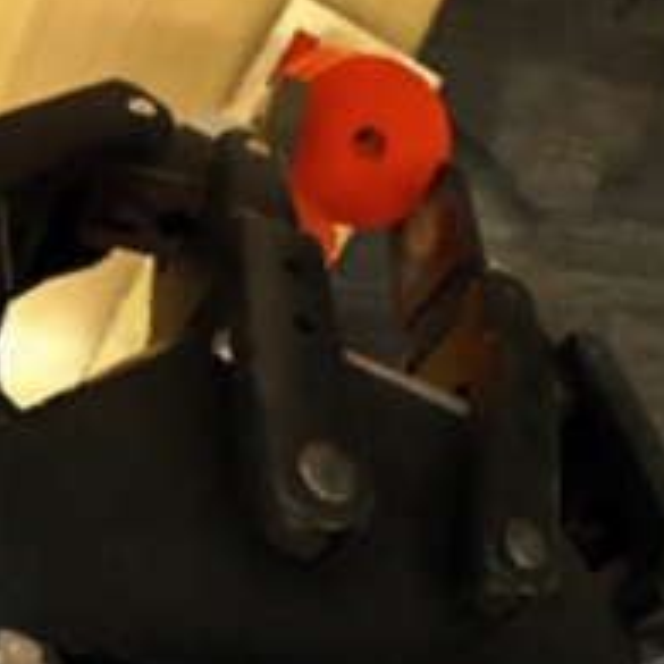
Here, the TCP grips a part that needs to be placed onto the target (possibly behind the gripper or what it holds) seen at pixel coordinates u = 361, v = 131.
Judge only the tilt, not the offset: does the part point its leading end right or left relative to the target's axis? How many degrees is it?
left, 2°
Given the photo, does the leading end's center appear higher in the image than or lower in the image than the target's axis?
higher
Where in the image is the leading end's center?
(357, 137)
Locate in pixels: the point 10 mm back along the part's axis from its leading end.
(367, 142)
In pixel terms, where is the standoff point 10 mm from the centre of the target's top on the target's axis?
(368, 138)
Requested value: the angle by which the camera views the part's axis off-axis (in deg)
14°
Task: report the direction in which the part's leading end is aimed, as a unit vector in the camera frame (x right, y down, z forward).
[-0.09, -0.17, 0.98]
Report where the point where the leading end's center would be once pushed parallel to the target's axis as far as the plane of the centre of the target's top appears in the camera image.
(345, 125)
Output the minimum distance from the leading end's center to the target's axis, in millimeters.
4.1 mm
